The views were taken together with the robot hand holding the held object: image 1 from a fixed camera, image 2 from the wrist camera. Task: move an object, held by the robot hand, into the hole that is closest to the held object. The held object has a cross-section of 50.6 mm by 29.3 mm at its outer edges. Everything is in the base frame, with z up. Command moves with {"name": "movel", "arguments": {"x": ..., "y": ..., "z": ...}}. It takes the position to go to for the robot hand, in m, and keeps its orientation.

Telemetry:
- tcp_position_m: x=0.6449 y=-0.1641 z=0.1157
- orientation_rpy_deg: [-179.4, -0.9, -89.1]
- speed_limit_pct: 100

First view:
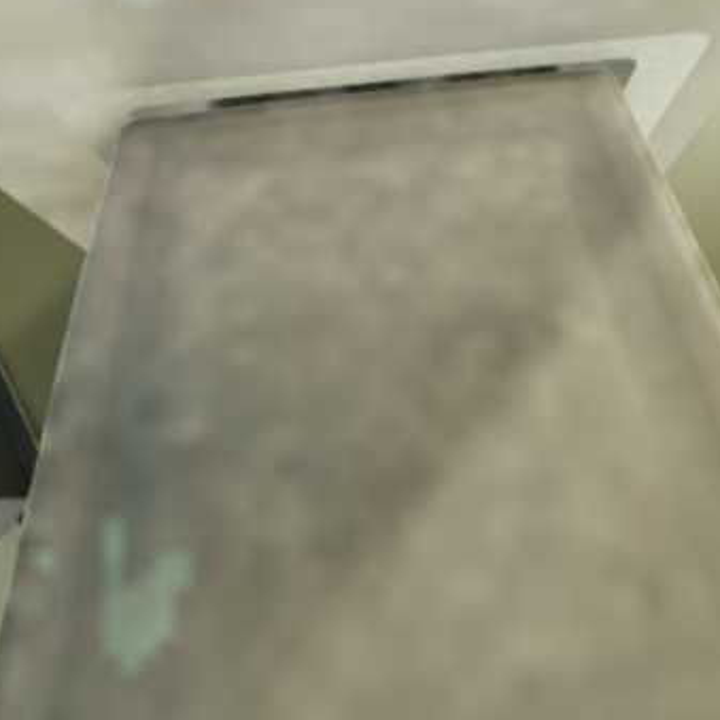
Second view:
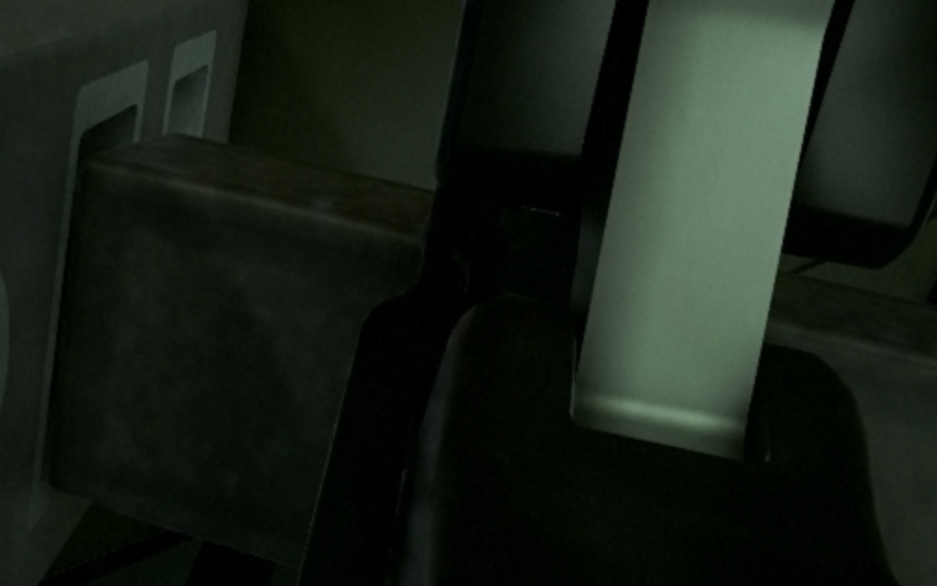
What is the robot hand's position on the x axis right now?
0.6449 m
